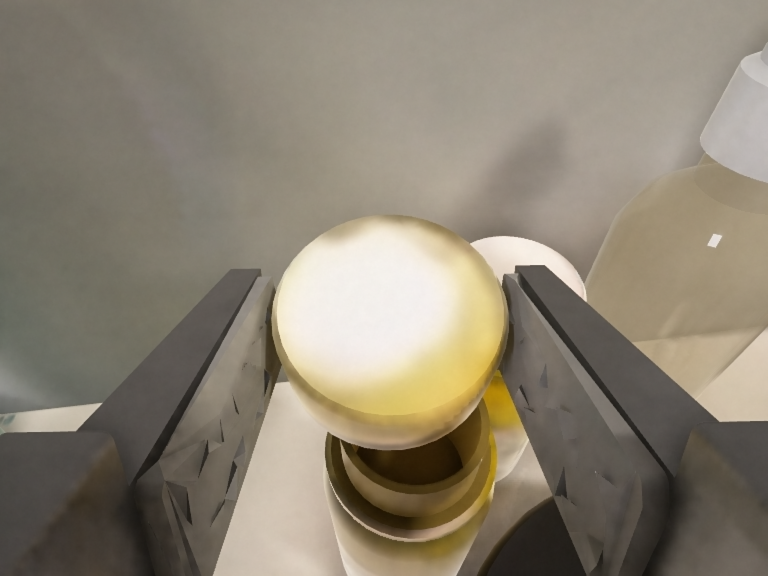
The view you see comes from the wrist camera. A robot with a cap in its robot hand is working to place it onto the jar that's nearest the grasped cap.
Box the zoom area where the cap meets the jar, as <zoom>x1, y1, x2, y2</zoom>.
<zoom>140, 156, 560, 576</zoom>
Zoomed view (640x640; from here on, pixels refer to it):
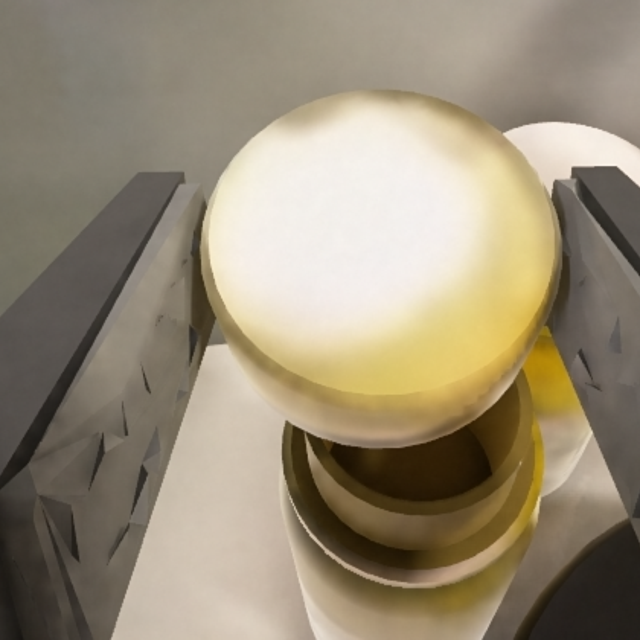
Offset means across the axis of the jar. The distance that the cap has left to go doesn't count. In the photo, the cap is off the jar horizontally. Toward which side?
The left side
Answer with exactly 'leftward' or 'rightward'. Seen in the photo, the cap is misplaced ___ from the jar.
leftward
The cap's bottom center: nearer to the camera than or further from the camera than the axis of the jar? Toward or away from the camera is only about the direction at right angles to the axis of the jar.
further
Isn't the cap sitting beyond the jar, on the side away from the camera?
Yes
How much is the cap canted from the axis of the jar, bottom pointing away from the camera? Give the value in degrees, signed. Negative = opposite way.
13
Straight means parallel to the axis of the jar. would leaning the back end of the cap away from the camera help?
yes
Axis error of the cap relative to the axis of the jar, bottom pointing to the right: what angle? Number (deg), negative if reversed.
-1
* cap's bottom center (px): (379, 290)
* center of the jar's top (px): (416, 396)
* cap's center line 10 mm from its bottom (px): (380, 246)
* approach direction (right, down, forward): [0.00, 0.69, 0.73]
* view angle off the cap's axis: 23 deg
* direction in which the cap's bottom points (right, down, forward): [-0.01, 0.51, 0.86]
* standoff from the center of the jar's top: 14.5 mm
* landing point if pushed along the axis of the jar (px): (377, 363)
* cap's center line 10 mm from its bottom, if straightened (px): (380, 226)
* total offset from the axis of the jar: 6.1 mm
